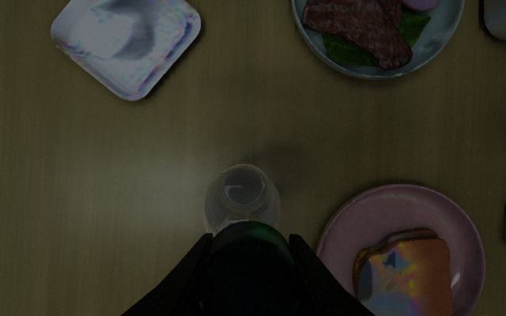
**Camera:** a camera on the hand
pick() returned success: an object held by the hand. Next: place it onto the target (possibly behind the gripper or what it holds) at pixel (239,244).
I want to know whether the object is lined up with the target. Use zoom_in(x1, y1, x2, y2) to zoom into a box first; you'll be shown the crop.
zoom_in(180, 146, 350, 316)
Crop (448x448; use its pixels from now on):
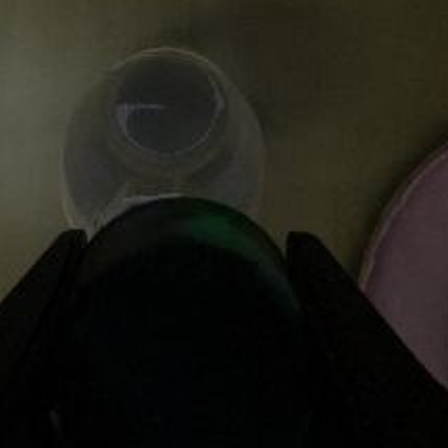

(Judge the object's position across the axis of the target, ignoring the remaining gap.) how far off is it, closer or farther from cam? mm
closer, 3.7 mm

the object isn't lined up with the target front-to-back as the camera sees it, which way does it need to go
back, away from the camera

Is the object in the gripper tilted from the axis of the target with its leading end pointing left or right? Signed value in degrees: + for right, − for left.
0
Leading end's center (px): (181, 314)
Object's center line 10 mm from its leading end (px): (181, 349)
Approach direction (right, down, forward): [-0.03, -0.02, 1.00]
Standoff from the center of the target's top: 31.5 mm
